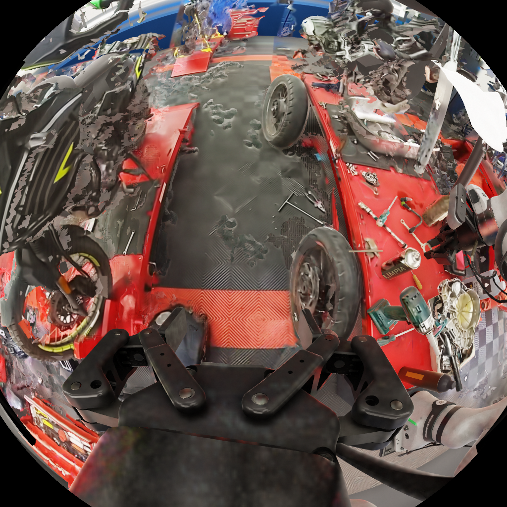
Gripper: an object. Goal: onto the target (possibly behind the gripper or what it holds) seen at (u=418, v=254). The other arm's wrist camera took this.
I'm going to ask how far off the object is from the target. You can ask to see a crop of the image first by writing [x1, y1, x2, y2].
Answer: [370, 200, 470, 300]
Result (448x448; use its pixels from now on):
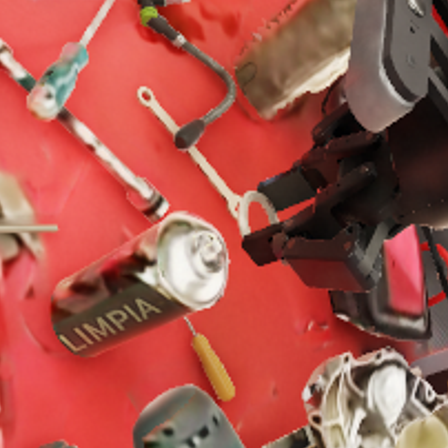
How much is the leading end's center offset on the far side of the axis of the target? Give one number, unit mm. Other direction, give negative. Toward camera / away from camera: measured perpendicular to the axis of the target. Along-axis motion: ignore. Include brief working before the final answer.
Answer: Leading end at [256, 225], target at [216, 246]
Gap along the axis ≈ 31.9 mm
Pushed straight on, it lands at [224, 242]
Its miss has a component of 8.8 px further from the camera
Scale that way ≈ 1.01 px/mm
Offset = 8.8 / 1.01 = 8.7 mm
=> +8.7
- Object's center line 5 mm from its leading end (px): [262, 223]
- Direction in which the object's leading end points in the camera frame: [-0.08, 0.24, 0.97]
